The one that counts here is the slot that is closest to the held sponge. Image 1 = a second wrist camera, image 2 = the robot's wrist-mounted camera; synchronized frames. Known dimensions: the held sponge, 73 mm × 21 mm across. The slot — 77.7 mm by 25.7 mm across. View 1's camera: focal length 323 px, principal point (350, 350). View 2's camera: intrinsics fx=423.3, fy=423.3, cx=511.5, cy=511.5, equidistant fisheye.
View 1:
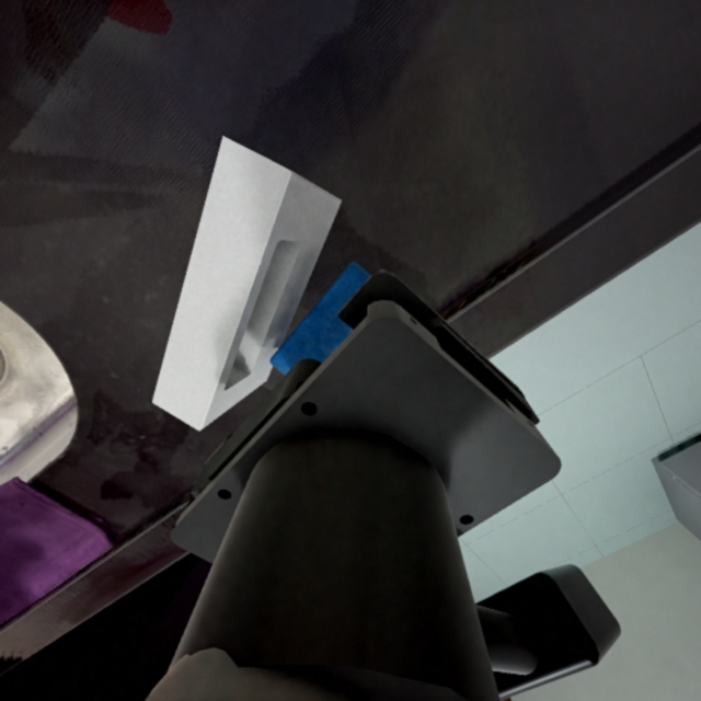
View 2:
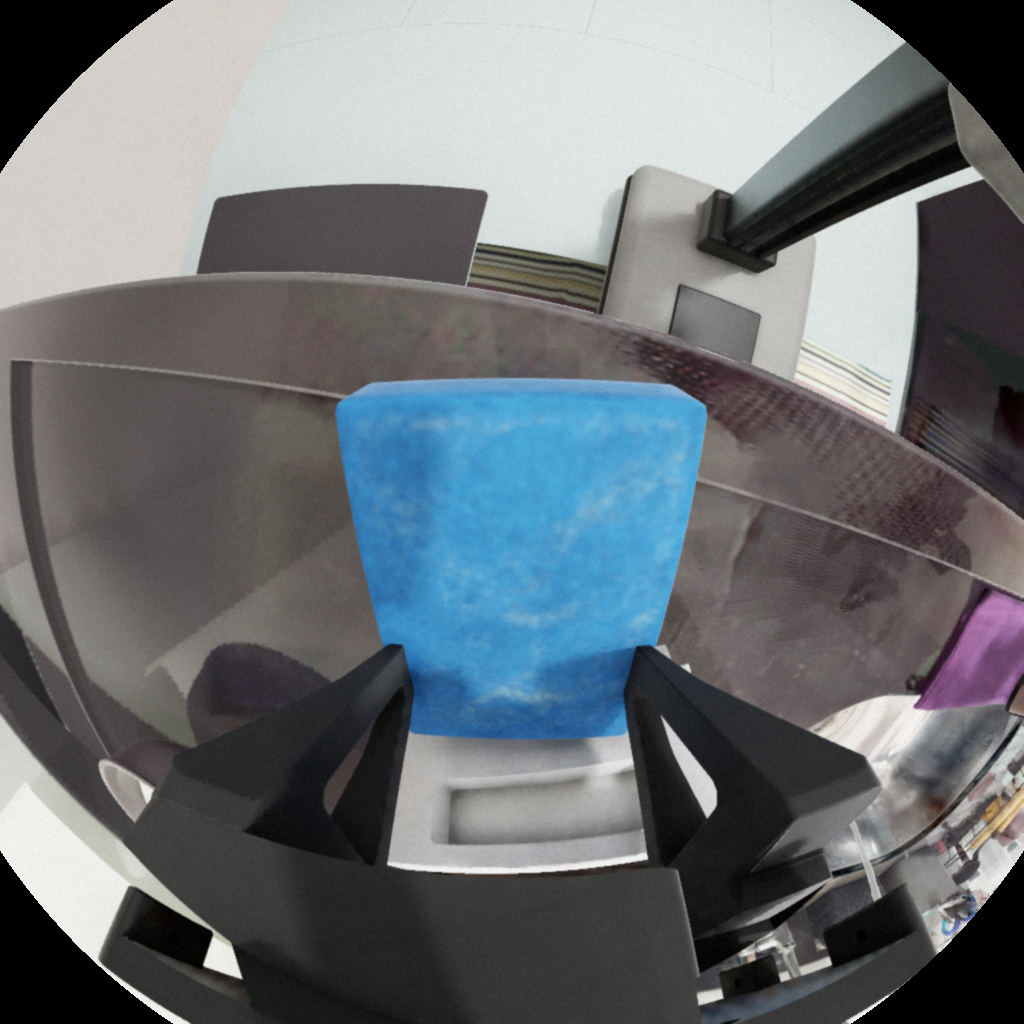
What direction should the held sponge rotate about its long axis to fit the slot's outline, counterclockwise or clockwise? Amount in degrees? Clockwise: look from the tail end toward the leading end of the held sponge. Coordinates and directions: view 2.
0°
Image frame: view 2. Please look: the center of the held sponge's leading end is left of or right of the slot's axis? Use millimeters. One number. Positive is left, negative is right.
4.3
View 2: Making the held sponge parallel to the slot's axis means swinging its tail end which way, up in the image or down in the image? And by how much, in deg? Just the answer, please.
10° down
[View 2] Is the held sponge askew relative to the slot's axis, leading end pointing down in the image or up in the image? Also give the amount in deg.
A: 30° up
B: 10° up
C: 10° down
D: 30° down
C
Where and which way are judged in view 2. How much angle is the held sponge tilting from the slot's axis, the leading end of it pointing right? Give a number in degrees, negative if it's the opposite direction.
-15
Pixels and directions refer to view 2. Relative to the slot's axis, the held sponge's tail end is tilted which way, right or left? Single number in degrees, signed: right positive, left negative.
15
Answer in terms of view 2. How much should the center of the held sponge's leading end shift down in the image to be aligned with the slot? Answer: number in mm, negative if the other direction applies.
30.4
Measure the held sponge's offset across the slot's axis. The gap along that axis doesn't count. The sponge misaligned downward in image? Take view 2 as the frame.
No
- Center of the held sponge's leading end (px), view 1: (309, 311)
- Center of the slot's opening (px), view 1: (262, 318)
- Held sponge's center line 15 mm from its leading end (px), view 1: (330, 329)
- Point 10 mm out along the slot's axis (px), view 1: (280, 328)
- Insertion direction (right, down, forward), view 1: [-0.87, -0.48, 0.08]
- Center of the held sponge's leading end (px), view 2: (518, 716)
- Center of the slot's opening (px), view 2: (540, 806)
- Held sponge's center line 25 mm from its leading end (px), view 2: (518, 670)
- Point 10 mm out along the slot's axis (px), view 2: (534, 800)
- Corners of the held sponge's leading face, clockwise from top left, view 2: (419, 689), (617, 691), (626, 737), (409, 735)
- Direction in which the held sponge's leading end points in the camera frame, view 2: [0.00, 0.88, 0.47]
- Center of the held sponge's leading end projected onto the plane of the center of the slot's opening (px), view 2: (526, 728)
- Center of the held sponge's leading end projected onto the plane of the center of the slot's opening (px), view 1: (291, 301)
